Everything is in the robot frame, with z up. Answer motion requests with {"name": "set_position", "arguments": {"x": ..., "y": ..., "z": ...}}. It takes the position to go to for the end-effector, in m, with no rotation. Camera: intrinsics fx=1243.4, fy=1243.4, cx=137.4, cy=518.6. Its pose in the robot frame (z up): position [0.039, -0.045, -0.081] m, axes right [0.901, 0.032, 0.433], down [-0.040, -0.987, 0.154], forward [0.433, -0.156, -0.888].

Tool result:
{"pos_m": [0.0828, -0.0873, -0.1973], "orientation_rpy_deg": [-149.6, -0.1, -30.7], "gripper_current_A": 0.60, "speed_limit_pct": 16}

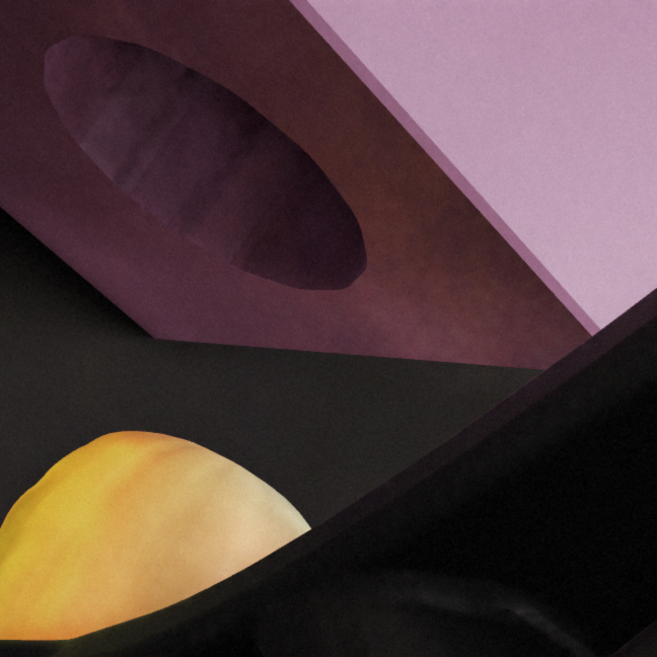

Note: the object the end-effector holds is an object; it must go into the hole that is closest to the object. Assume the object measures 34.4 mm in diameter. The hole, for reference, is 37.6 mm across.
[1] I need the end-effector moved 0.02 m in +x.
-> {"name": "set_position", "arguments": {"x": 0.1028, "y": -0.0873, "z": -0.1973}}
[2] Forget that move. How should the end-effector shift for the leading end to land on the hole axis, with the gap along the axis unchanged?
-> {"name": "set_position", "arguments": {"x": 0.0684, "y": -0.0772, "z": -0.2035}}
